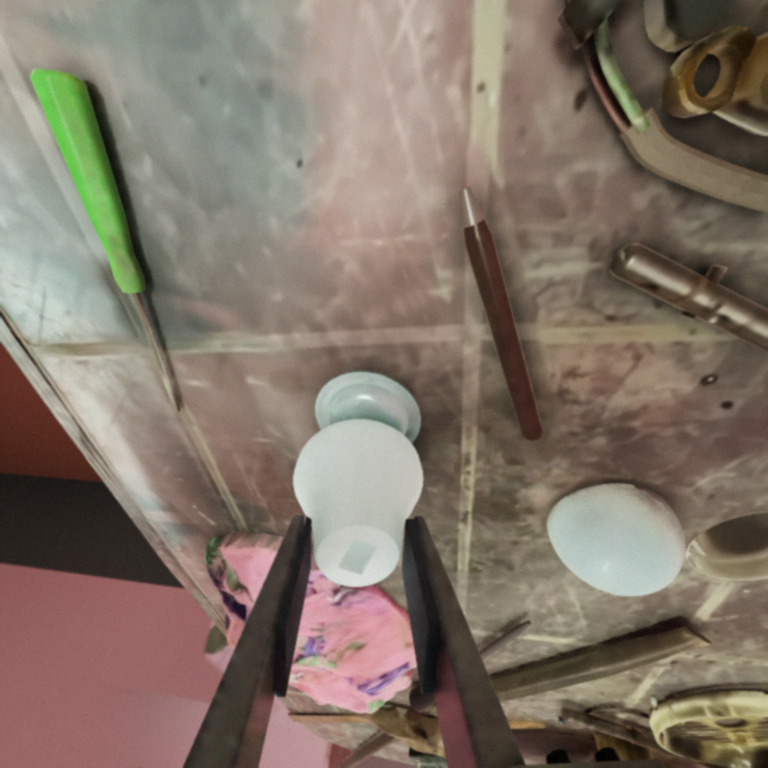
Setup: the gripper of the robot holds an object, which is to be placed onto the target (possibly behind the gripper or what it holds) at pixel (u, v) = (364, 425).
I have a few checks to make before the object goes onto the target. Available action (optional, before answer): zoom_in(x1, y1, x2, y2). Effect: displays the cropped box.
zoom_in(220, 380, 480, 640)
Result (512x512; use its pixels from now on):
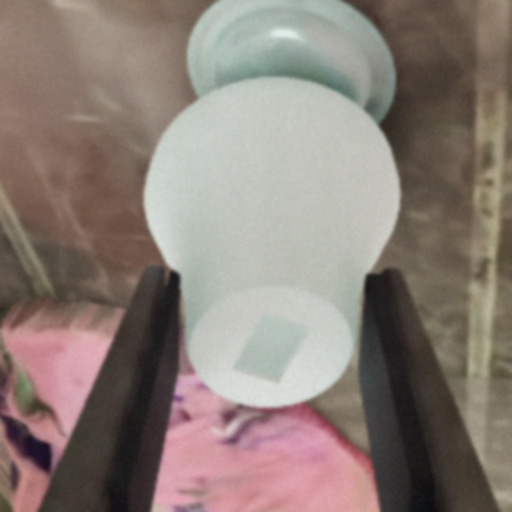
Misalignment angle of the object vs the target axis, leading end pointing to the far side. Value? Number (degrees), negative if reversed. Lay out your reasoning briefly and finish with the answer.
Leading end at (274, 182)
30 mm back along its center line: (272, 275)
If it were straight, that would be at (243, 294)
The difference has a component of 20.6 px to the near side
At about 3.04 px/mm, that's 20.6 / 3.04 = 6.8 mm
Its rear end leans asin(6.8 / 30) = 13° that way, so its leading end points to the far side
So: 13
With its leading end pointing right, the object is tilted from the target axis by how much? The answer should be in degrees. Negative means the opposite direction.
-8
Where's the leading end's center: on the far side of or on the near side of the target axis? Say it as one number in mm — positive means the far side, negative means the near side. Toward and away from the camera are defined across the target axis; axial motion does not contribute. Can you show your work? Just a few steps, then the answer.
Leading end at (274, 182), target at (285, 90)
Gap along the axis ≈ 8.8 mm
Pushed straight on, it lands at (281, 156)
Its miss has a component of 64.3 px to the far side
Scale that way ≈ 3.05 px/mm
Offset = 64.3 / 3.05 = 21.1 mm
So: 21.1
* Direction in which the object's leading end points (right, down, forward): [-0.06, -0.36, 0.93]
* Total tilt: 16°
